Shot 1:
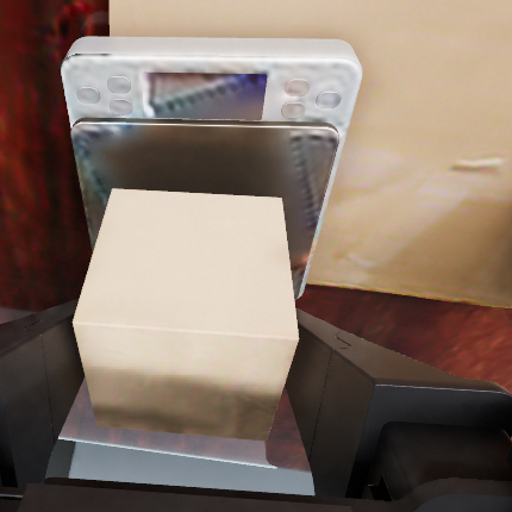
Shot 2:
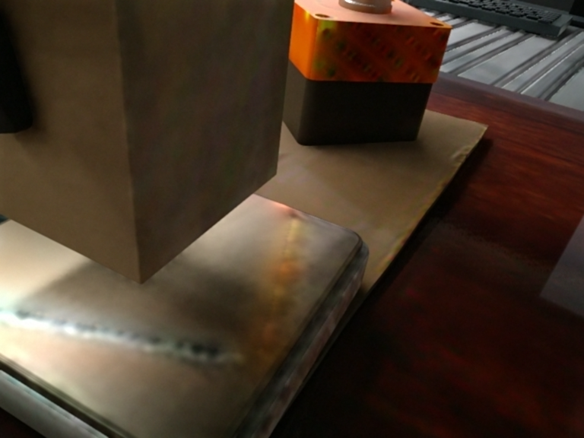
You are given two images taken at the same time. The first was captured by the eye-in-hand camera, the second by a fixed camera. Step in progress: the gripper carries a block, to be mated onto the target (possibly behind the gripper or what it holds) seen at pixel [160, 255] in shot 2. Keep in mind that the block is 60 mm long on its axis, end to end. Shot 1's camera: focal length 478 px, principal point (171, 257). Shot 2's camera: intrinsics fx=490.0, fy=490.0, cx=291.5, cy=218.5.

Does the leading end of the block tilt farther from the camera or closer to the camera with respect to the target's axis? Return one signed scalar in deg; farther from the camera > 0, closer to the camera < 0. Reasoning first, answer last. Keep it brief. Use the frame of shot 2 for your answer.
If it were straight, the block would be seen about 59° from end-on
It's seen about 59° from end-on
Its back end leans 59 - 59 = 0°
Answer: 0
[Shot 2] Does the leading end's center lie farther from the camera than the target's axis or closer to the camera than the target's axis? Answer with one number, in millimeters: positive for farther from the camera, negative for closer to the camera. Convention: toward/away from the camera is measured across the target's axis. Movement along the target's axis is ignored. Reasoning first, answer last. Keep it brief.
Shot 2: leading end at (132, 183), target at (160, 255)
Shot 1: leading end at (193, 253), target at (199, 227)
Let g be the gap along the axis, d the offset away from shot 2's camera, and s the offset to the right in shot 2
s ≈ -6.7 mm
In shot 2 it looks 20.3 mm out along the axis: 0.78 g + 0.63 d + 0.02 s = 20.3
In shot 1 it looks 10.1 mm out along the axis: 0.66 g - 0.51 d + 0.56 s = 10.1
Solving: g = 23.5 mm, d = 3.3 mm
Answer: 3.3
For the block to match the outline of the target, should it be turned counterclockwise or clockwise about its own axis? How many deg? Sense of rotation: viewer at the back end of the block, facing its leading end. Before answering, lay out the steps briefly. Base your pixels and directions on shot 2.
Across its leading end, its midline runs from (41, 236) to (197, 146)
Matched to the target, that would run from (43, 237) to (196, 145)
So it's rolled about 1° clockwise
Answer: counterclockwise, 1°
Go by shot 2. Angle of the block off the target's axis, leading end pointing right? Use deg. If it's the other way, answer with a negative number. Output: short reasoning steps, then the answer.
Leading end at (132, 183)
30 mm back along its center line: (122, 78)
If it were straight, that would be at (125, 77)
The difference has a component of 2.4 px left
At about 4.34 px/mm, that's 2.4 / 4.34 = 0.6 mm
Its back end leans asin(0.6 / 30) = 1° that way, so its leading end points right
Answer: 1
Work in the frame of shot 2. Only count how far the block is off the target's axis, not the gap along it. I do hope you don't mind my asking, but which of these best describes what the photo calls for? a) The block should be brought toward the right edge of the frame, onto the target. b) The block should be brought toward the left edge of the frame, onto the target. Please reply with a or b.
a
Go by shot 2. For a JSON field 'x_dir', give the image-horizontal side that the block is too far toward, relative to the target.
left
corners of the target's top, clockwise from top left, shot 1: (66, 120), (344, 126), (297, 306), (99, 297)
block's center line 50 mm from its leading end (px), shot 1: (184, 362)
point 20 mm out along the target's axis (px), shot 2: (158, 200)
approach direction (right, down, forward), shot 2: [-0.12, 0.82, 0.56]
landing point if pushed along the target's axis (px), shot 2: (136, 250)
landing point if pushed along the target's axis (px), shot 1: (195, 214)
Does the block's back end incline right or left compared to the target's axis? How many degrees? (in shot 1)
left, 1°
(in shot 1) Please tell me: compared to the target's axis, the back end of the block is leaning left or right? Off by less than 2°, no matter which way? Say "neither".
neither
